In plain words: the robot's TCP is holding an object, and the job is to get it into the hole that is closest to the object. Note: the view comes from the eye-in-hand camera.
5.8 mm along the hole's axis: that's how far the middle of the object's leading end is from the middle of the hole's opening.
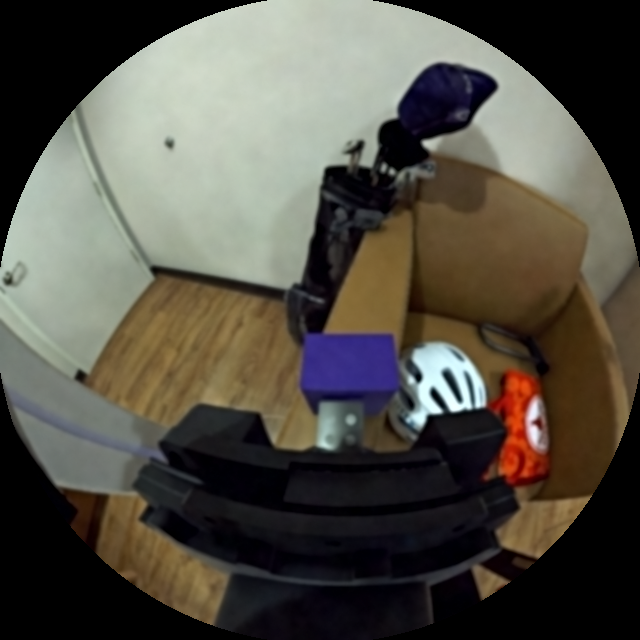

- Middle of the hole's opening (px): [342, 396]
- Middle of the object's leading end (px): [341, 402]
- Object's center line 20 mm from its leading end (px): [340, 428]
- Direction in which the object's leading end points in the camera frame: [0.06, -0.80, 0.59]
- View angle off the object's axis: 75°
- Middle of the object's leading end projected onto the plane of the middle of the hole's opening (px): [341, 395]
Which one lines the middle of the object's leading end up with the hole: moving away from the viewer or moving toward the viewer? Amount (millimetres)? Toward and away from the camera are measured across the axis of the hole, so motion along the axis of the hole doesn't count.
Unclear from this view: probably between 1.0 mm away and 13.0 mm away. I'd look again from closer, or from another side.
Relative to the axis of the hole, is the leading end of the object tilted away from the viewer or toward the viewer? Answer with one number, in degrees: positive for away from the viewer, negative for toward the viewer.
0
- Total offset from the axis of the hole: 4.1 mm
